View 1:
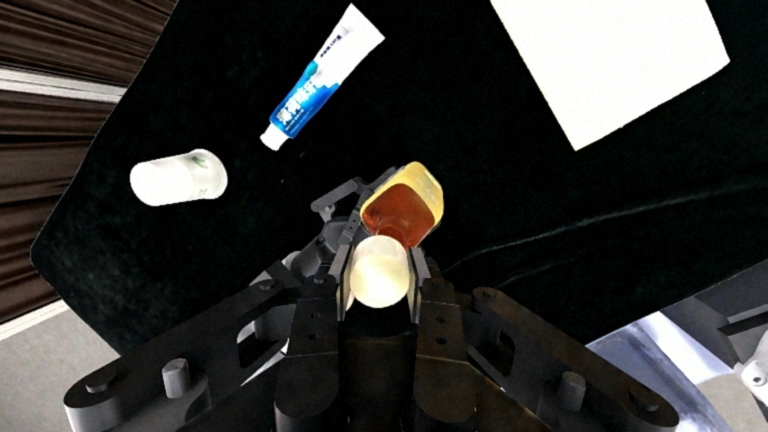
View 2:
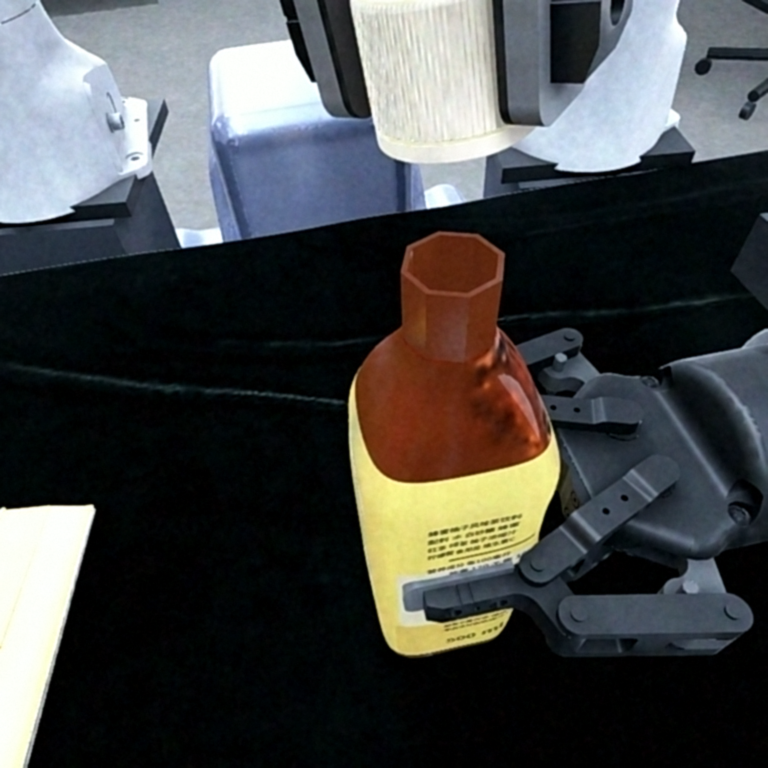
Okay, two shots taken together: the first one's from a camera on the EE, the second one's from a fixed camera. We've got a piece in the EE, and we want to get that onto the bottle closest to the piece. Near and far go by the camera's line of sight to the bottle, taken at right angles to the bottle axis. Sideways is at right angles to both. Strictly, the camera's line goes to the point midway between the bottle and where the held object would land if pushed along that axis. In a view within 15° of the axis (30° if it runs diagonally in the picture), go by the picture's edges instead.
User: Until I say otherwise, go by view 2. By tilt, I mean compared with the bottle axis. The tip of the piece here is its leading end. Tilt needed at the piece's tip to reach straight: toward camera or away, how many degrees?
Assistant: Away, 4.5°

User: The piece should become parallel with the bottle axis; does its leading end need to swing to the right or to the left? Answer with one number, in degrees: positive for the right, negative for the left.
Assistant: -8.9

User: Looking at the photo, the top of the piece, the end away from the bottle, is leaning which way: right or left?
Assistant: left
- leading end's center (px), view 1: [380, 260]
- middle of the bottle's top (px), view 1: [389, 241]
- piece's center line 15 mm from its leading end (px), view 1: [380, 272]
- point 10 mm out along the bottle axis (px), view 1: [386, 247]
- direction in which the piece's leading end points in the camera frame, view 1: [0.00, -0.28, 0.96]
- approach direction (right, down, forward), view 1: [0.18, -0.27, 0.95]
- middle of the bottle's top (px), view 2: [453, 262]
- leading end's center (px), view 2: [458, 130]
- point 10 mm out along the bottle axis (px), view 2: [454, 224]
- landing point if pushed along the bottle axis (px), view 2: [452, 262]
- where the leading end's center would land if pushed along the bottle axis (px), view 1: [389, 241]
